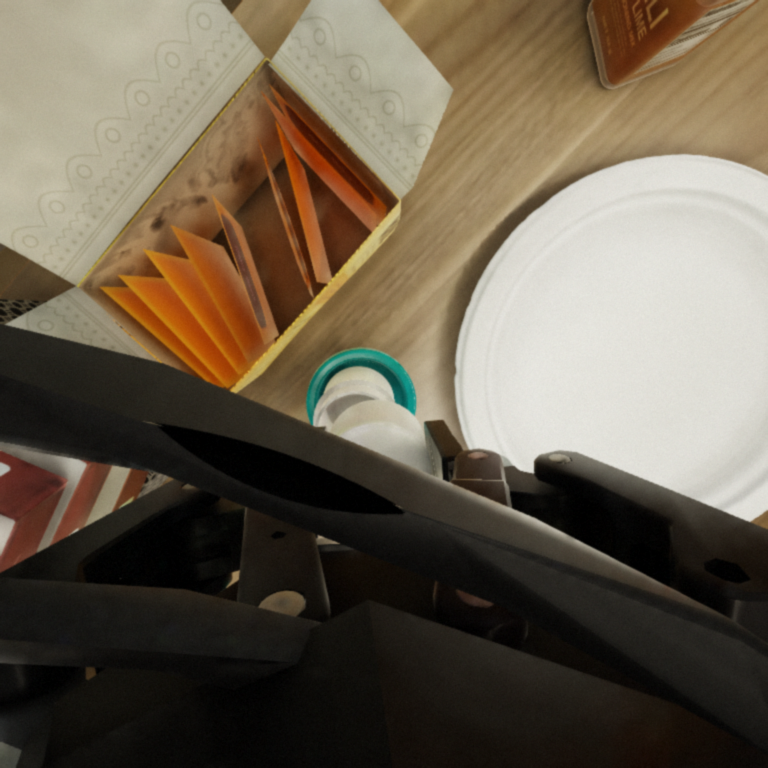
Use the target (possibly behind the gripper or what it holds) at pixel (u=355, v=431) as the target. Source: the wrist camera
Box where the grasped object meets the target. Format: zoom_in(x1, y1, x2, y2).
zoom_in(250, 340, 490, 580)
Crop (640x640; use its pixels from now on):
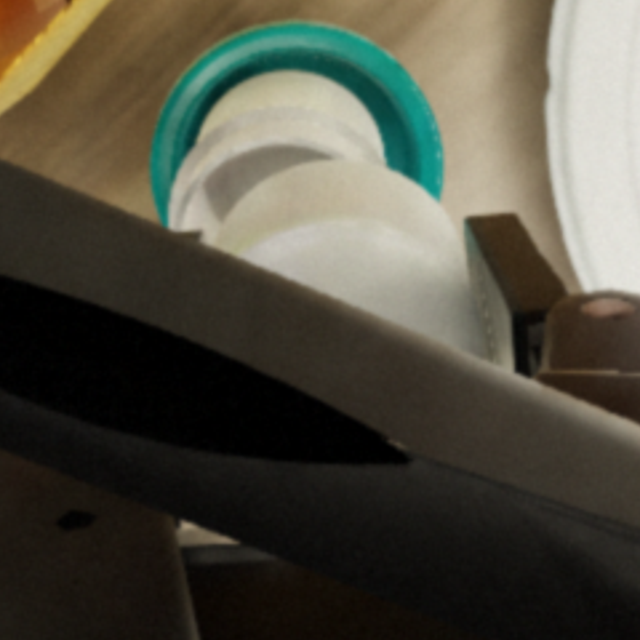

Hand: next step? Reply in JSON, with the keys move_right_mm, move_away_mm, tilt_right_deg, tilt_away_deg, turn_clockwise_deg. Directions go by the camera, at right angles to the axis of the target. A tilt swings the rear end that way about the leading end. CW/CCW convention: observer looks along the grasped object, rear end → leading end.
{"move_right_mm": -7.4, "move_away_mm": -1.1, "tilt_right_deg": -1, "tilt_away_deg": -7, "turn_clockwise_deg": 0}

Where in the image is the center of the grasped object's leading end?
[336, 278]

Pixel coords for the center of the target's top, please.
[282, 244]

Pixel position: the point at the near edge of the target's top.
[287, 136]

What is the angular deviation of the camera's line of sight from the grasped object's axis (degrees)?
27°

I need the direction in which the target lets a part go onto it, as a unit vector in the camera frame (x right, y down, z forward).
[-0.02, -0.20, 0.98]

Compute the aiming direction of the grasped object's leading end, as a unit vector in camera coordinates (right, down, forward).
[-0.04, -0.32, 0.95]

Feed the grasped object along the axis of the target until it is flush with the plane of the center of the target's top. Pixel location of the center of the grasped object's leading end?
[336, 255]
